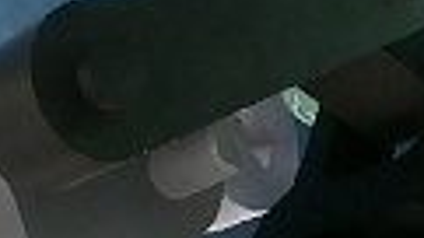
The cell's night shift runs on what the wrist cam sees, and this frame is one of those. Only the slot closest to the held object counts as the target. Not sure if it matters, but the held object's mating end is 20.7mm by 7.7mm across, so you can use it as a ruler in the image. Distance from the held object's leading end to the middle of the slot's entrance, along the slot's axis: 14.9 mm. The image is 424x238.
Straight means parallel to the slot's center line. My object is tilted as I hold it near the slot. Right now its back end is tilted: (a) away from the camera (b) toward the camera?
b
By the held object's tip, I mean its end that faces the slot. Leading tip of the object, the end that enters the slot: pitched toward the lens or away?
Away
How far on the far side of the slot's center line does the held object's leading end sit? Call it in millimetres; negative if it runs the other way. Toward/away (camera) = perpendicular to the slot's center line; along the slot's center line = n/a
-0.3
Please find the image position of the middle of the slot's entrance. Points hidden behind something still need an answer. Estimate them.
[245, 120]
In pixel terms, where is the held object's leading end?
[294, 98]
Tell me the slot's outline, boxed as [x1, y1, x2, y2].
[211, 73, 276, 168]
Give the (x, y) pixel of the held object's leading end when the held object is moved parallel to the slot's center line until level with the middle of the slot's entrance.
[244, 119]
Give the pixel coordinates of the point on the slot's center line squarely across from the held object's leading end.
[295, 99]
